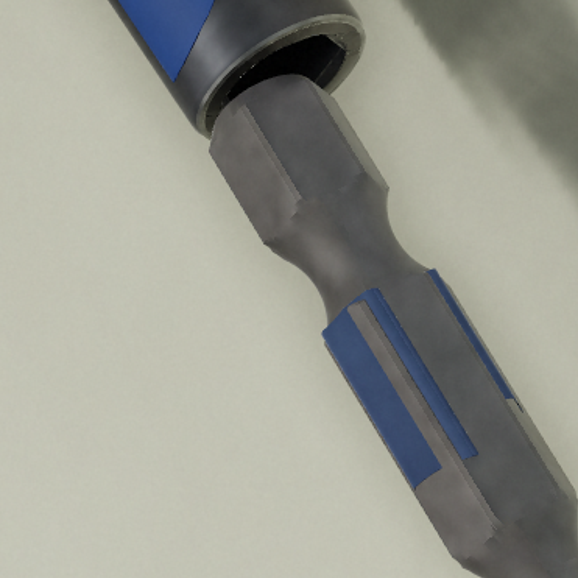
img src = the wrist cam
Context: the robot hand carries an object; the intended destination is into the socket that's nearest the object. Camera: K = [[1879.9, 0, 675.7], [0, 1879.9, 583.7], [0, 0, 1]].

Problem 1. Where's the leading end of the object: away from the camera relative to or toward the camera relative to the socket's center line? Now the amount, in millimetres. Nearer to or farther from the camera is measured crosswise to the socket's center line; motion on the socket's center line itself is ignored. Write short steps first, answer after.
Leading end at (261, 107), socket at (284, 82)
Gap along the axis ≈ 1.1 mm
Pushed straight in, it lands at (249, 89)
Its miss has a component of 13.4 px toward the camera
Scale that way ≈ 8.26 px/mm
Offset = 13.4 / 8.26 = 1.6 mm
Answer: toward, 1.6 mm
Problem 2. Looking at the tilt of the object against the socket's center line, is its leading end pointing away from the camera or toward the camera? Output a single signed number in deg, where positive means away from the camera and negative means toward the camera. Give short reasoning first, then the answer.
Leading end at (261, 107)
20 mm back along its center line: (461, 436)
If it were straight, that would be at (480, 430)
The difference has a component of 4.0 px toward the camera
At about 4.23 px/mm, that's 4.0 / 4.23 = 0.9 mm
Its back end leans asin(0.9 / 20) = 3° that way, so its leading end points away from the camera
Answer: 3
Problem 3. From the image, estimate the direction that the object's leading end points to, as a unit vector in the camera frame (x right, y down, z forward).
[-0.52, -0.84, 0.13]
